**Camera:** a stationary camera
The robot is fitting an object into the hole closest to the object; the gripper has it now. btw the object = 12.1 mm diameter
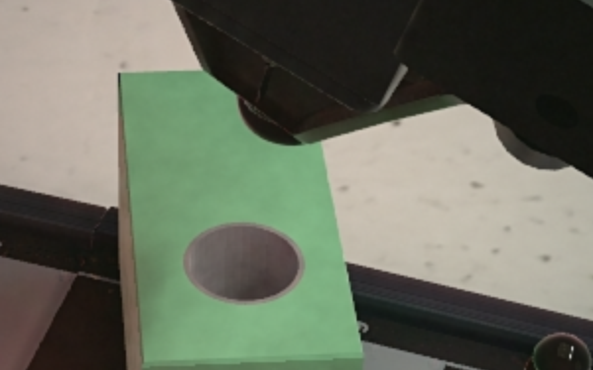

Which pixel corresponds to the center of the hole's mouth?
(244, 262)

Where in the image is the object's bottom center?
(292, 103)

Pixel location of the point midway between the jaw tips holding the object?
(304, 51)

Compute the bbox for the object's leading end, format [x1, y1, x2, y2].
[237, 59, 347, 148]

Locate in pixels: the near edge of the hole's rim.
(241, 300)

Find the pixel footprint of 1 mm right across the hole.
8.3

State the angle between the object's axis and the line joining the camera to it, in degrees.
37

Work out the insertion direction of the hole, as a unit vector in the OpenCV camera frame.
[-0.02, 0.73, 0.68]

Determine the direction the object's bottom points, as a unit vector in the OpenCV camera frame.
[0.05, 0.53, 0.85]

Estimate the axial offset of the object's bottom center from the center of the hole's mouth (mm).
26.9

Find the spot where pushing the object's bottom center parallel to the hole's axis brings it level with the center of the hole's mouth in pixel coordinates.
(280, 280)

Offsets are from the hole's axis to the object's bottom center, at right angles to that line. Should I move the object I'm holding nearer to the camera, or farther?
I should move it farther.

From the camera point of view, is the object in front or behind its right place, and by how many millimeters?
In front, 2.8 mm

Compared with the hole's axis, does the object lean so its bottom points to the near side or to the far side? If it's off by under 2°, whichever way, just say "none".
Far side

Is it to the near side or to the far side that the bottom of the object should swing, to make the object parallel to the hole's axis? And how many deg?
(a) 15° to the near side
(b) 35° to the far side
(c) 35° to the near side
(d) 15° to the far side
a

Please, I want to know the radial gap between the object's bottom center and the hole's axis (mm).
5.3
